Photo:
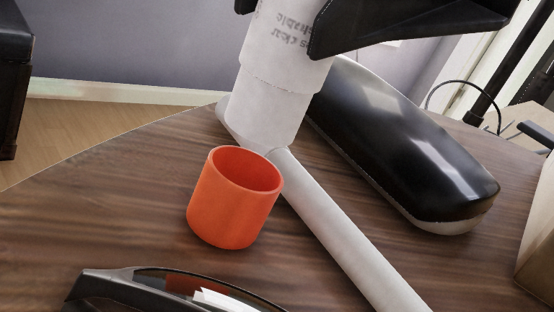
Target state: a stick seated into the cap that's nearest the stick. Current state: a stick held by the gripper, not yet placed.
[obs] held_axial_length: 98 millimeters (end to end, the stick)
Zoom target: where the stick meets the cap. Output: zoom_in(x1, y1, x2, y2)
zoom_in(120, 0, 420, 300)
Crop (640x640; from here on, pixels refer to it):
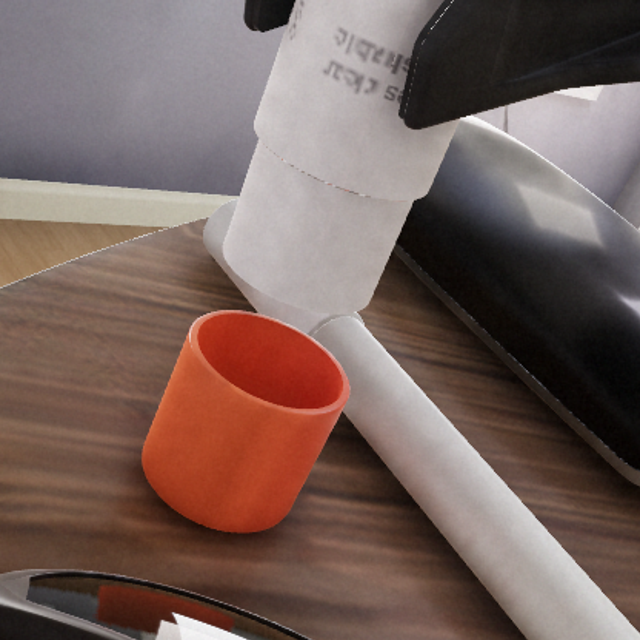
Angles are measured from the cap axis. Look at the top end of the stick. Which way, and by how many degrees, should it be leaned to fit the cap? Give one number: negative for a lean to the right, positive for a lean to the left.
-3°
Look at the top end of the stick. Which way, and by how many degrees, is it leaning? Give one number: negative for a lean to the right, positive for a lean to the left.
+3°
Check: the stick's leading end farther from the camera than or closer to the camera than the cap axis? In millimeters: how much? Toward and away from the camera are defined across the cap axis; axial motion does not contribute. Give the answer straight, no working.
farther, 2.1 mm
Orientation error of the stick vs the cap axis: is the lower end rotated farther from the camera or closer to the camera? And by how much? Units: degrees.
farther, 1°
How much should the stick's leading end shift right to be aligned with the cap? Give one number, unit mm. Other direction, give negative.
2.0
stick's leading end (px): (297, 270)
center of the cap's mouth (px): (271, 359)
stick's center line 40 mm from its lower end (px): (396, 14)
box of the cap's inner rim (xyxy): [197, 314, 342, 409]
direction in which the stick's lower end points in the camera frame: [-0.34, 0.82, 0.46]
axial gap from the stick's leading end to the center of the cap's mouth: 14.5 mm
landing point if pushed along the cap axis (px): (262, 347)
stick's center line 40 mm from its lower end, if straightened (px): (410, 20)
